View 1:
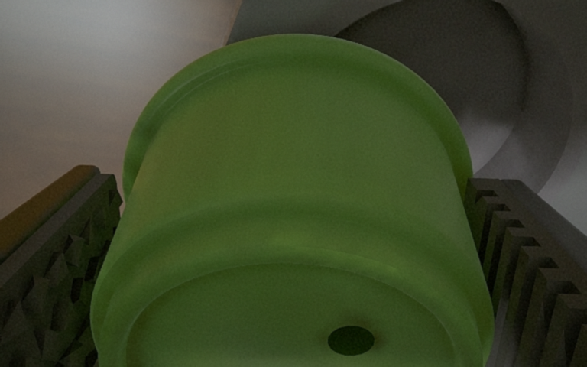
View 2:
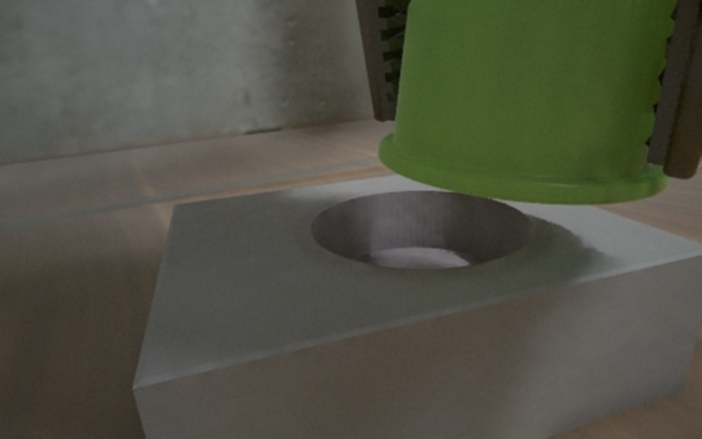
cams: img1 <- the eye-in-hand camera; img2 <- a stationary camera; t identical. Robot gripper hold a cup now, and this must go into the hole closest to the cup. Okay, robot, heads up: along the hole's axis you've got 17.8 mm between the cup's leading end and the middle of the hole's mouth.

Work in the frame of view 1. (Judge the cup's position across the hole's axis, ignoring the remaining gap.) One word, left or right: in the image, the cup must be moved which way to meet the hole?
right

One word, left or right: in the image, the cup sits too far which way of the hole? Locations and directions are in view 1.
left

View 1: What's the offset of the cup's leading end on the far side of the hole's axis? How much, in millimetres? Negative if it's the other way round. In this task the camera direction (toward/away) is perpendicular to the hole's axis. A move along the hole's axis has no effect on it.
-9.0

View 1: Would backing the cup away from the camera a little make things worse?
No

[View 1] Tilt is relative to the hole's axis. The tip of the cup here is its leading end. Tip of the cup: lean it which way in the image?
Left

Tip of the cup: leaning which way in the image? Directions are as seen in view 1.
Right
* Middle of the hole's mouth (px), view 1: (423, 146)
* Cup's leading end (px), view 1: (296, 198)
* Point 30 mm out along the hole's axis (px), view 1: (480, 256)
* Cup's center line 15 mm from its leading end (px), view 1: (293, 270)
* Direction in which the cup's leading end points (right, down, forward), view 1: [0.03, -0.57, 0.82]
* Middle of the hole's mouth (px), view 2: (418, 220)
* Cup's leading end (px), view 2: (509, 162)
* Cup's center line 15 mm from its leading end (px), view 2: (522, 80)
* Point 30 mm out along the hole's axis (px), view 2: (418, 93)
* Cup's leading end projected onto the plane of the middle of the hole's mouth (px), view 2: (503, 248)
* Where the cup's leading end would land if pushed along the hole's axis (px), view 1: (292, 141)
